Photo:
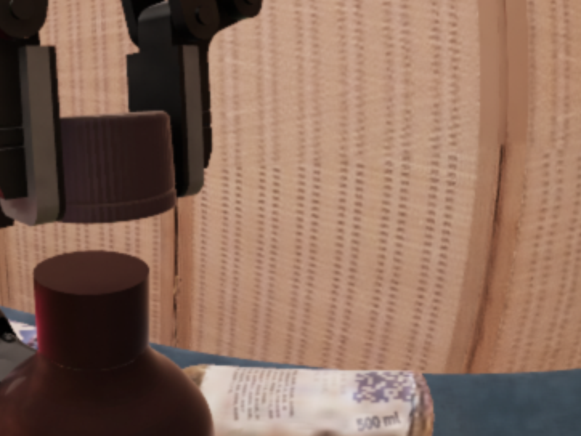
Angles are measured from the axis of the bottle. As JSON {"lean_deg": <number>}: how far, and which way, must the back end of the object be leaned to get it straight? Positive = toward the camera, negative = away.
{"lean_deg": 5.4}

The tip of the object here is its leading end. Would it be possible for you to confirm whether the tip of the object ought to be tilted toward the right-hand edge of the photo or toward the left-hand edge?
It ought to be tilted toward the left-hand edge.

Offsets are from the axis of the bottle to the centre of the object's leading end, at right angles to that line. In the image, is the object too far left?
No

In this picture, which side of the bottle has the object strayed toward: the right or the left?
It has strayed toward the right.

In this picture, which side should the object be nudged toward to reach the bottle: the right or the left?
It should be nudged toward the left.

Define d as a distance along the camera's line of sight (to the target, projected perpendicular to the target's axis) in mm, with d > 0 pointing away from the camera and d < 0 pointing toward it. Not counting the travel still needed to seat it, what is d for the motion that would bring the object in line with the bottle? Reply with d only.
-3.0

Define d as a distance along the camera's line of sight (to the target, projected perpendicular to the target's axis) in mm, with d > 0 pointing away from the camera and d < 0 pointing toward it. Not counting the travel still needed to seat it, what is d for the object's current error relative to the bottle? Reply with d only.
3.0

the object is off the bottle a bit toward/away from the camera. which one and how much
away, 3.0 mm
